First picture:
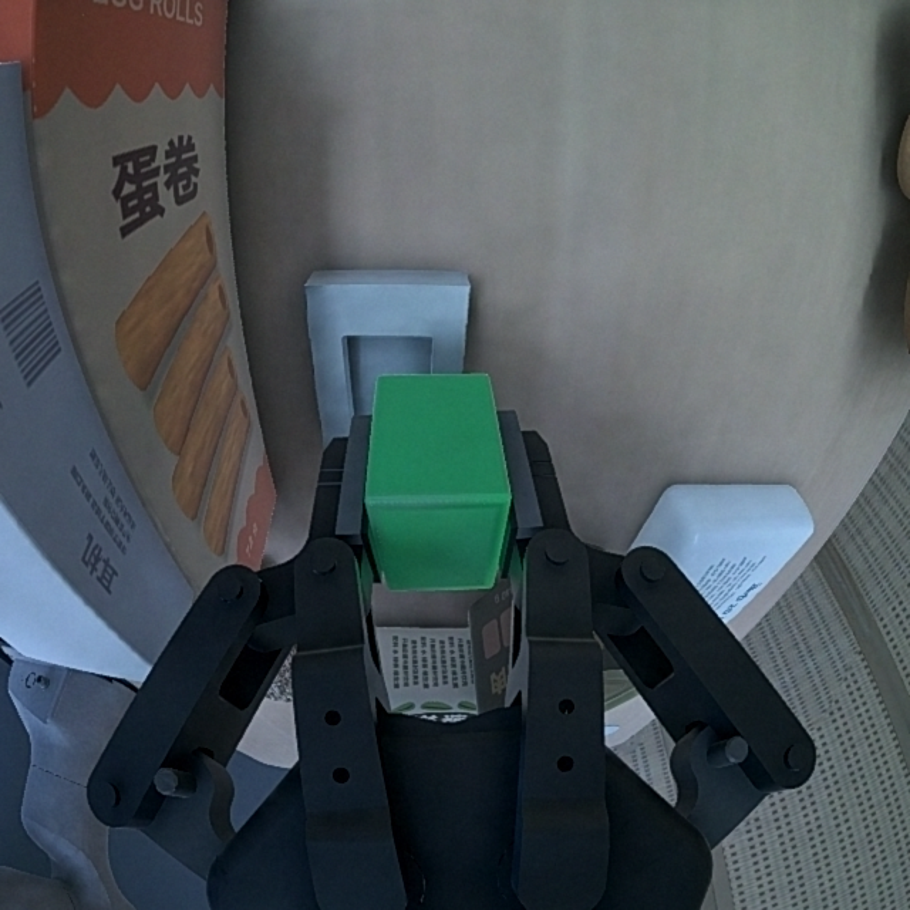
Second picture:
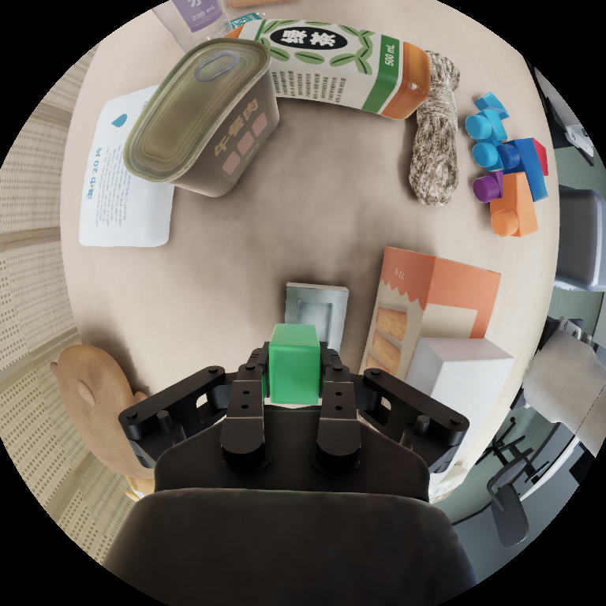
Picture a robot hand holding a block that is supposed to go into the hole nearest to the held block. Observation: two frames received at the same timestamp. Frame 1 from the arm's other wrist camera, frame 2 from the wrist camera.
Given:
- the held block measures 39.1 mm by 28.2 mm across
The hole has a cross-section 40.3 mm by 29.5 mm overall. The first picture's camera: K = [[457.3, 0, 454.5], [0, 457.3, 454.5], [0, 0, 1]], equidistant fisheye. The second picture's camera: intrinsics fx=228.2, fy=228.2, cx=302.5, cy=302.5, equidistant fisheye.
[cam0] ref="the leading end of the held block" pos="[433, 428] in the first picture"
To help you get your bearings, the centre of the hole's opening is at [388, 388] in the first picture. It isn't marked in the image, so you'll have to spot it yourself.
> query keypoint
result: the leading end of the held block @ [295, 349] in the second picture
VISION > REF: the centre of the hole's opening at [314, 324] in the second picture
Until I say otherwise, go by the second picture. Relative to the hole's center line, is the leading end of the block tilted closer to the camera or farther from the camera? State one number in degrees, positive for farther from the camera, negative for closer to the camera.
5

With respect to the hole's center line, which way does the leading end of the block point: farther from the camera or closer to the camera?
Farther

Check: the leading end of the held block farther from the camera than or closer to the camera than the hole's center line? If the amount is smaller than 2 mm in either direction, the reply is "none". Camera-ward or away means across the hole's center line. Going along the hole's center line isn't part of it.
Farther

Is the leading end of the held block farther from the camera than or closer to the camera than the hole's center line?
Farther
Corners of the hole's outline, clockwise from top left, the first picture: [341, 335], [434, 335], [429, 434], [349, 434]
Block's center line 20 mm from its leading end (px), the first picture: [435, 484]
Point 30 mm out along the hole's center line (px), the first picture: [383, 445]
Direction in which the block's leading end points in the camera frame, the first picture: [-0.06, -0.73, 0.68]
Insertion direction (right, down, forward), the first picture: [-0.07, -0.66, 0.75]
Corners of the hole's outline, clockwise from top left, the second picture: [298, 299], [334, 302], [328, 346], [294, 344]
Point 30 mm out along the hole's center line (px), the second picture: [316, 341]
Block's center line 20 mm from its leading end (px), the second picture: [295, 362]
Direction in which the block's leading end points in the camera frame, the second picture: [-0.02, -0.21, 0.98]
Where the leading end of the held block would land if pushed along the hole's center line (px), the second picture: [296, 331]
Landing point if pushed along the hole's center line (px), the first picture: [430, 370]
